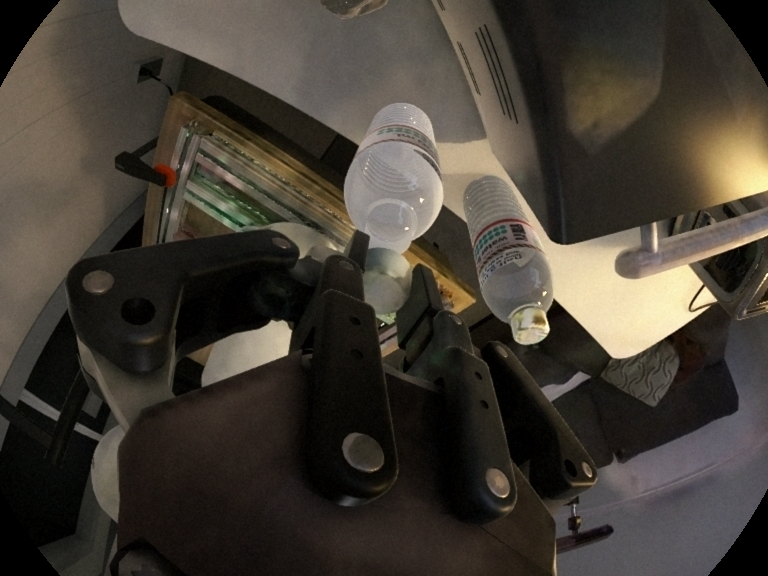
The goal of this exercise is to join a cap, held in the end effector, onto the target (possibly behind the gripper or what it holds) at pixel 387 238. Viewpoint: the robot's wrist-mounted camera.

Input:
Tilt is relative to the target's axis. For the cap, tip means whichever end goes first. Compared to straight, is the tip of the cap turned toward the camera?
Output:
No
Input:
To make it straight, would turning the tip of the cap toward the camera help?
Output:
Yes
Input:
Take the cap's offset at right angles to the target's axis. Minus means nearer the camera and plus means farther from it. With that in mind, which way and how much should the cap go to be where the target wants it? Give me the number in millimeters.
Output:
-2 mm
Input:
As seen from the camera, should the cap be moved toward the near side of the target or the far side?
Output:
near
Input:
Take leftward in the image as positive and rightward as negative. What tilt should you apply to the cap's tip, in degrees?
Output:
4.3°
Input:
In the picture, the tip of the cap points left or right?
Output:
right
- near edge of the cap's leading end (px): (385, 247)
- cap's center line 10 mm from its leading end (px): (378, 287)
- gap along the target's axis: 23 mm
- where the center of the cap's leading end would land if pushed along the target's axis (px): (386, 240)
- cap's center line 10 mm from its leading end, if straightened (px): (379, 289)
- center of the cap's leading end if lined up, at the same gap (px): (383, 270)
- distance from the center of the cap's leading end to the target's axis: 2 mm
